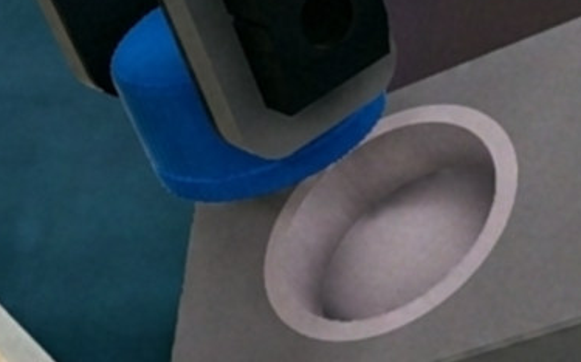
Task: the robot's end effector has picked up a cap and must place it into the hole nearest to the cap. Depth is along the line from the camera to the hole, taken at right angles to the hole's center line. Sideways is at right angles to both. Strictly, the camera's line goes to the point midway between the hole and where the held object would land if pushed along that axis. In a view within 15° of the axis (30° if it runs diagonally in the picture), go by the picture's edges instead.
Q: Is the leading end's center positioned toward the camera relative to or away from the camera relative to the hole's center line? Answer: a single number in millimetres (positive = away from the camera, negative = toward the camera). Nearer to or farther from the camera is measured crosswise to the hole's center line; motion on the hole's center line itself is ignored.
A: 10

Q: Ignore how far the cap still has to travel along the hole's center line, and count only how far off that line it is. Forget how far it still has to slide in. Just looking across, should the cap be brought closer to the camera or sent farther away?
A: closer

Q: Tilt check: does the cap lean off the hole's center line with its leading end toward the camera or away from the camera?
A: toward

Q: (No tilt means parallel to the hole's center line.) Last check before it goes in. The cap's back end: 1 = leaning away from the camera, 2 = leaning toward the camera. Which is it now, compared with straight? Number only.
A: 1

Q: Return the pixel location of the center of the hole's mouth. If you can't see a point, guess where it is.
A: [385, 217]

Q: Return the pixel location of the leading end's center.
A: [271, 131]

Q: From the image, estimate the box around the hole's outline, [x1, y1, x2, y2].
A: [283, 122, 496, 321]

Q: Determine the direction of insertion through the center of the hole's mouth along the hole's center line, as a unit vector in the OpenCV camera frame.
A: [0.49, 0.55, 0.67]

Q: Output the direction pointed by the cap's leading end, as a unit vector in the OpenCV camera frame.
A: [0.31, 0.77, 0.56]

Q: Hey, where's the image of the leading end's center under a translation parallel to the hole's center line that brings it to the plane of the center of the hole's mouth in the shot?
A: [333, 202]
